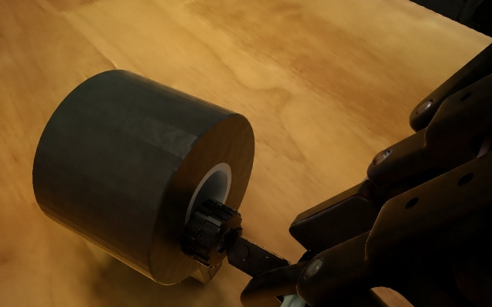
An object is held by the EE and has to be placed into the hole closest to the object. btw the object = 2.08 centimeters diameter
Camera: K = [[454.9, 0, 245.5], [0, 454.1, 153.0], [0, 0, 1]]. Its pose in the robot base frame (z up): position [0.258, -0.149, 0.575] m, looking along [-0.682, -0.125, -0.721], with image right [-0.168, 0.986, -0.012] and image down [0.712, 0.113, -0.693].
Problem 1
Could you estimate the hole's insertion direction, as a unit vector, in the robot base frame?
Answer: [-0.36, -0.93, 0.00]
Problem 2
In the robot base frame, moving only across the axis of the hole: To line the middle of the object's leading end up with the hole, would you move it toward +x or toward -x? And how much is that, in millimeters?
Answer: 9.9 mm -x
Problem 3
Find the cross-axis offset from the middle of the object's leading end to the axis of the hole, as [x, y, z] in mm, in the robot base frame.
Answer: [-9.9, 3.8, 0.3]
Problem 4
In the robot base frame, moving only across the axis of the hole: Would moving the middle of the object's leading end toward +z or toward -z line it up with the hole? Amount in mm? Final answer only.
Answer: 0.3 mm +z
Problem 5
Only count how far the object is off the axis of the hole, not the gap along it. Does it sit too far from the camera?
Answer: No.
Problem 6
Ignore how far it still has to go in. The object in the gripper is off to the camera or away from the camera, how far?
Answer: To the camera, 5.0 mm.
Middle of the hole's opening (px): [209, 200]
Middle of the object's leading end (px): [198, 225]
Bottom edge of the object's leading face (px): [183, 253]
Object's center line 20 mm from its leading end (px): [247, 252]
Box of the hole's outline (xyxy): [189, 169, 227, 231]
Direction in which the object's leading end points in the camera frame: [-0.84, -0.38, 0.39]
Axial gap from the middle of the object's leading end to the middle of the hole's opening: 2.5 mm
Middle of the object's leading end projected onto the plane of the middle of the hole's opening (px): [192, 222]
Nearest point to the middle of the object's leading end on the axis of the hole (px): [215, 203]
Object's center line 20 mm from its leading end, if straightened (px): [248, 251]
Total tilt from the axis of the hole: 2°
